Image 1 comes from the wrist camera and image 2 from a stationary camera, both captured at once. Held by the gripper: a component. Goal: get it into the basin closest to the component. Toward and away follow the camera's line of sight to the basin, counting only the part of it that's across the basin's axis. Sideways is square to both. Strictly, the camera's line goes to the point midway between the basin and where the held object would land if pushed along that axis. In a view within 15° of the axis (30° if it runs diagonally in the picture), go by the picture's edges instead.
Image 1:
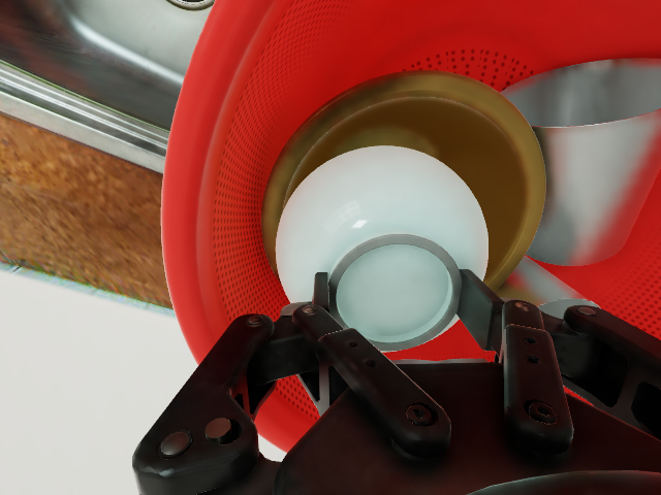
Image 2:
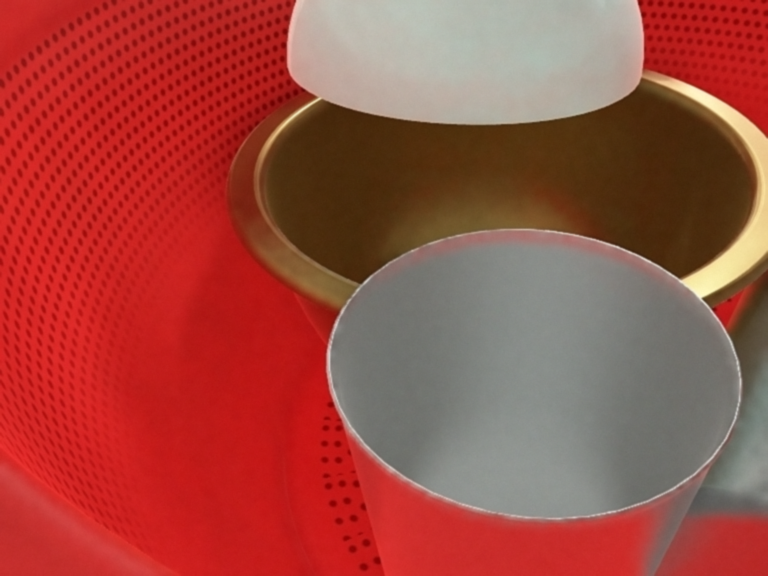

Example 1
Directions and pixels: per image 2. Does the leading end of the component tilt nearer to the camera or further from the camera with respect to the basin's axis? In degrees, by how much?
Nearer, 7°
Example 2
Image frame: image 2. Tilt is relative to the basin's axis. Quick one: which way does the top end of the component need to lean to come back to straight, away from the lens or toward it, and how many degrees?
Toward the lens, 7°
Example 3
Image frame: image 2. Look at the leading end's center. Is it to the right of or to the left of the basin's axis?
Left
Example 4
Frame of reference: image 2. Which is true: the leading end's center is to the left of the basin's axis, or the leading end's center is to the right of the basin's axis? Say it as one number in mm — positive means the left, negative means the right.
14.2
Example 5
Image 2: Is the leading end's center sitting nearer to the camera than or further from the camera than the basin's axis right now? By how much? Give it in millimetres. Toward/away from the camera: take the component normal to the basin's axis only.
Further, 19.9 mm
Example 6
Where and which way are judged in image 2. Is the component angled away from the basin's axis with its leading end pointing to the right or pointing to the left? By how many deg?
Left, 2°
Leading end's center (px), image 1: [377, 249]
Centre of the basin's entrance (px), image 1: [405, 230]
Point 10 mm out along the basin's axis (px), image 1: [409, 237]
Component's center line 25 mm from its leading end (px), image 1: [384, 268]
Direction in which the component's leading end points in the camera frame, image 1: [-0.01, -0.40, 0.92]
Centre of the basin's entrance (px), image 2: [498, 153]
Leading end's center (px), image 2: [461, 63]
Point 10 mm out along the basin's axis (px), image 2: [499, 128]
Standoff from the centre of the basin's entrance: 25.5 mm
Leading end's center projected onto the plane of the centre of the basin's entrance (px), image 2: [460, 127]
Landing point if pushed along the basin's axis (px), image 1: [370, 231]
